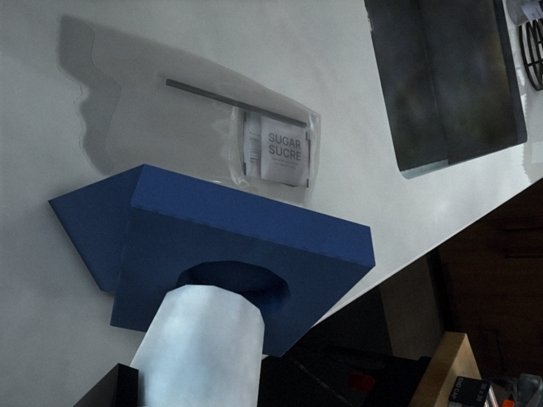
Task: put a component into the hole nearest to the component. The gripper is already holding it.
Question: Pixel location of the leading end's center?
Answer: (213, 312)

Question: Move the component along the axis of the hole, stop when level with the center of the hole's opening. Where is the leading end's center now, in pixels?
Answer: (215, 305)

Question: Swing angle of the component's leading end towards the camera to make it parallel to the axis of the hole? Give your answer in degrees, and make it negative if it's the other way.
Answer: 2

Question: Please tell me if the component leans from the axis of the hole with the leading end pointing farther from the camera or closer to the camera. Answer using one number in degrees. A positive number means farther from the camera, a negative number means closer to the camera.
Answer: 2

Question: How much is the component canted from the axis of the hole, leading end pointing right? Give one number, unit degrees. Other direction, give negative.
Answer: 7

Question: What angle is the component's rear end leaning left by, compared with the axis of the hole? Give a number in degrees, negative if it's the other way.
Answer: 7

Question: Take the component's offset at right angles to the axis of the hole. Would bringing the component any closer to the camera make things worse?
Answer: No

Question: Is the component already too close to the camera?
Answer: No

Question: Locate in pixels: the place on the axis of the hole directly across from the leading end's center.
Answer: (232, 300)

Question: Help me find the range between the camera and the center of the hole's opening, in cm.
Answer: 14.7 cm

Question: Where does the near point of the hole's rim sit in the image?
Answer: (238, 261)

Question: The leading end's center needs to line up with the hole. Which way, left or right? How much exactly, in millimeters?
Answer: 6 mm right

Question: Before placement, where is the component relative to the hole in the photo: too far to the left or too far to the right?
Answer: It's too far to the left.

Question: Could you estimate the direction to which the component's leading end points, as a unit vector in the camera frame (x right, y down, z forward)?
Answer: [0.15, -0.70, 0.70]

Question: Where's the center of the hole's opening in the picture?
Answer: (233, 292)
